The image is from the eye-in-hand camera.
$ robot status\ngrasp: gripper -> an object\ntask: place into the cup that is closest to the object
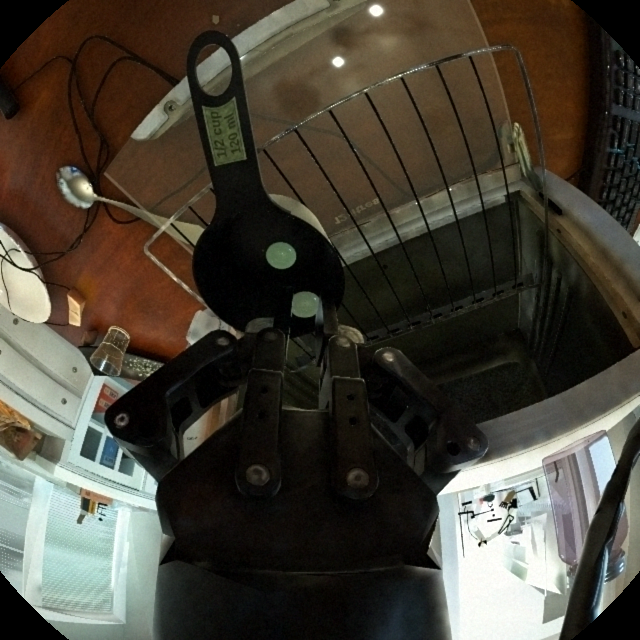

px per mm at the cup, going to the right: 1.9
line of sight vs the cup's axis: 44°
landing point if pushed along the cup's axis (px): (305, 298)
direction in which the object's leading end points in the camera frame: [0.00, -0.75, 0.67]
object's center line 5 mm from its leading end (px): (304, 307)
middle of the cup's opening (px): (267, 286)
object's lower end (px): (305, 300)
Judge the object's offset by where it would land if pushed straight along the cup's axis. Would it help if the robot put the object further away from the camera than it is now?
No
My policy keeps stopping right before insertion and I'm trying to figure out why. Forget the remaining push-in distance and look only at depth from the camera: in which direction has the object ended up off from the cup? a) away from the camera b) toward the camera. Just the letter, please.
a
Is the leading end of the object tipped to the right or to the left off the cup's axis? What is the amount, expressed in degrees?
0°
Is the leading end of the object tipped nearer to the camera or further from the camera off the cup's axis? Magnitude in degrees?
further, 1°
